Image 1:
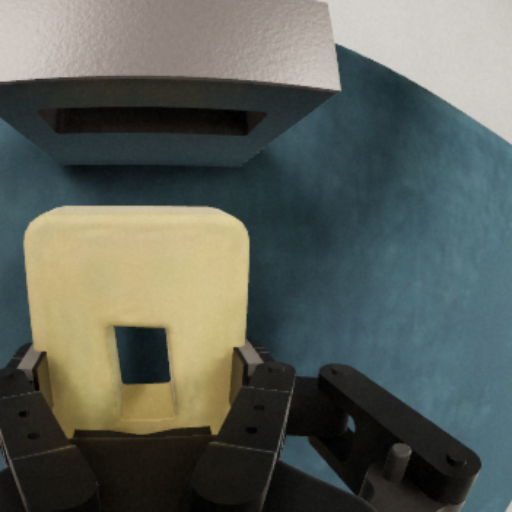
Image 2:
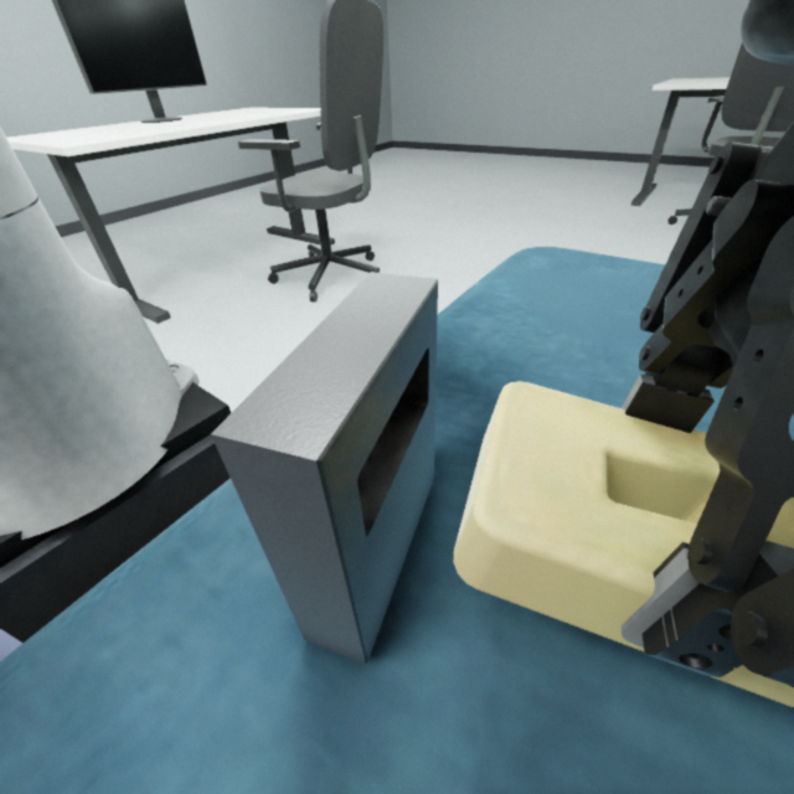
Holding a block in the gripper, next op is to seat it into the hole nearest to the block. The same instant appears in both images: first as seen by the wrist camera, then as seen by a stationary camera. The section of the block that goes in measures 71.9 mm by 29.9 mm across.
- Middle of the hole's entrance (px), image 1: (152, 121)
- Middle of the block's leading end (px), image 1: (136, 209)
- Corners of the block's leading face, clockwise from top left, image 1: (34, 214), (53, 205), (219, 206), (239, 215)
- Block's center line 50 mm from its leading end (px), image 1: (136, 346)
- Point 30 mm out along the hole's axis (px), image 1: (151, 209)
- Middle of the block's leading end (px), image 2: (479, 464)
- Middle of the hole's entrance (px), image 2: (401, 431)
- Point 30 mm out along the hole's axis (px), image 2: (482, 449)
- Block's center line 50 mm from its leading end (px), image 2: (630, 516)
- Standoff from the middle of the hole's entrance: 30.0 mm
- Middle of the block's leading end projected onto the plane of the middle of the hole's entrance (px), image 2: (397, 445)
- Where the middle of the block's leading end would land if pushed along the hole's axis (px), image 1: (137, 123)
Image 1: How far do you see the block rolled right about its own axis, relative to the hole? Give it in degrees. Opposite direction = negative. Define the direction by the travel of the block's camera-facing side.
2
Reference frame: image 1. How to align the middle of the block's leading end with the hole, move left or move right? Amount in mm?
Right, 4.8 mm
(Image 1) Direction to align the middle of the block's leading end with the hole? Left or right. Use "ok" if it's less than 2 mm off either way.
Right
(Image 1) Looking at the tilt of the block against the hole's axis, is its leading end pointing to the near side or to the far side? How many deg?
Near side, 9°
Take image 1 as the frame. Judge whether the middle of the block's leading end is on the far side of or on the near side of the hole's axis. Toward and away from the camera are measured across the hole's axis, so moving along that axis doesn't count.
Far side
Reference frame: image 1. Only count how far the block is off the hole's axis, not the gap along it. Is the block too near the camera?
No
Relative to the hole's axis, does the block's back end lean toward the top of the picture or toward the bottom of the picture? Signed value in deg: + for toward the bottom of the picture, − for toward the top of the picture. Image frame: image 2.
6
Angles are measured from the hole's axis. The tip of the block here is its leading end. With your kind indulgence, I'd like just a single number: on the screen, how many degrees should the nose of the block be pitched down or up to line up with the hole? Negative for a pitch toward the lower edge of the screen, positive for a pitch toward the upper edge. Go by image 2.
-6°
